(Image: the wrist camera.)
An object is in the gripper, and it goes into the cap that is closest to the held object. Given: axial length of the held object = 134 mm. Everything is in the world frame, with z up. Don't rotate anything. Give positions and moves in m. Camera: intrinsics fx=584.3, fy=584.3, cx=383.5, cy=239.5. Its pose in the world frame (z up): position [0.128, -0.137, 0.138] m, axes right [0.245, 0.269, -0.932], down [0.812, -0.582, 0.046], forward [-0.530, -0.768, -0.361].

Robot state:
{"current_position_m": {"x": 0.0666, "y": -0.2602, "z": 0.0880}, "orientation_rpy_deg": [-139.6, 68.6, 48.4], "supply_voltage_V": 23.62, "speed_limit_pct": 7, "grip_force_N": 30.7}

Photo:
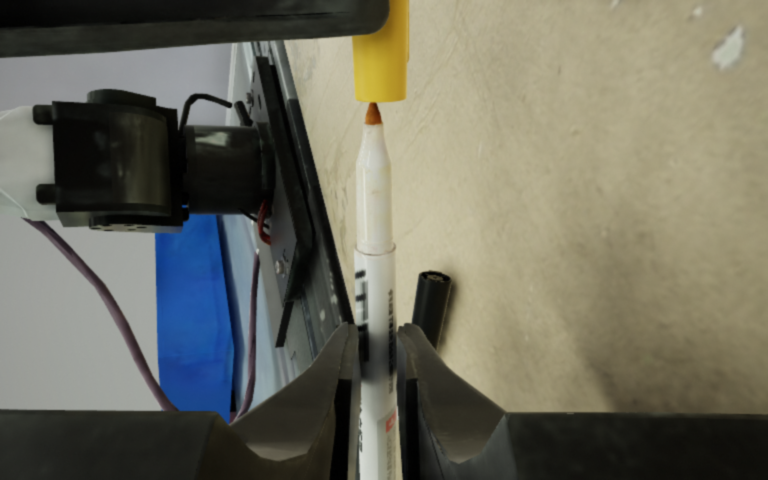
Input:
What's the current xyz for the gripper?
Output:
{"x": 0.0666, "y": -0.2602, "z": 0.0880}
